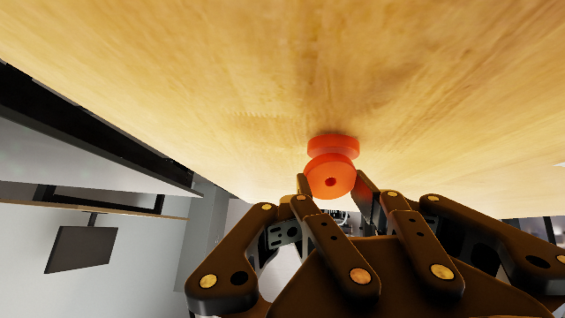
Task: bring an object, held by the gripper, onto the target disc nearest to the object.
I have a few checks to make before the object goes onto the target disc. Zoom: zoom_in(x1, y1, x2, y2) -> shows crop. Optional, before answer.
zoom_in(280, 100, 390, 210)
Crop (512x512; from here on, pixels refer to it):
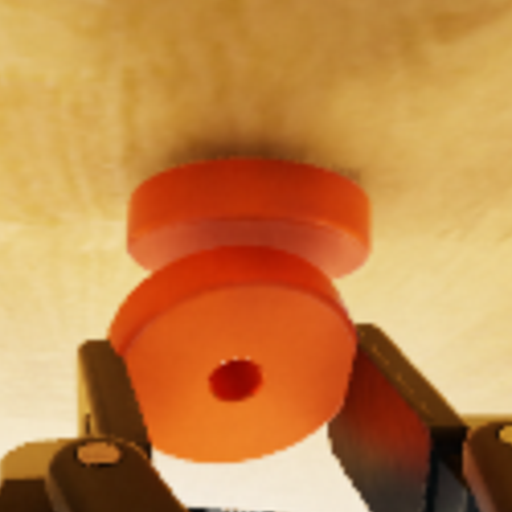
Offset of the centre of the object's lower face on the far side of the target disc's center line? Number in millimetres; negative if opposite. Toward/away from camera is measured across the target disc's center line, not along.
2
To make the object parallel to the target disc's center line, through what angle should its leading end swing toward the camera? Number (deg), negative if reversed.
35
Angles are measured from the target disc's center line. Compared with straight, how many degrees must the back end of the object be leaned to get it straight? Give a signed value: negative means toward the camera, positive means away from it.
+35°
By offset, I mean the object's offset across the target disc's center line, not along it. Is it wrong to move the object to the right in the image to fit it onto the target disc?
No
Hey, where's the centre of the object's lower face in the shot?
[223, 339]
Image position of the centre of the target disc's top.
[245, 259]
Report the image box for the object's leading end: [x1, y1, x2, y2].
[104, 240, 345, 425]
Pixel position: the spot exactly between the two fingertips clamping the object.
[222, 384]
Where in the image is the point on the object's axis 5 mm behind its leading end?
[230, 360]
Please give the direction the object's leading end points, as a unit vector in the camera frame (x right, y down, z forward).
[-0.04, -0.60, 0.80]
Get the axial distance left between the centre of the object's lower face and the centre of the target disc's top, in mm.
13
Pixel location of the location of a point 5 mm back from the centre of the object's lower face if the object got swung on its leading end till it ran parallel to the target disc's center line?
[222, 370]
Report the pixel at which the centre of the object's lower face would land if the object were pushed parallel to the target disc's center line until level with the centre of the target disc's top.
[226, 262]
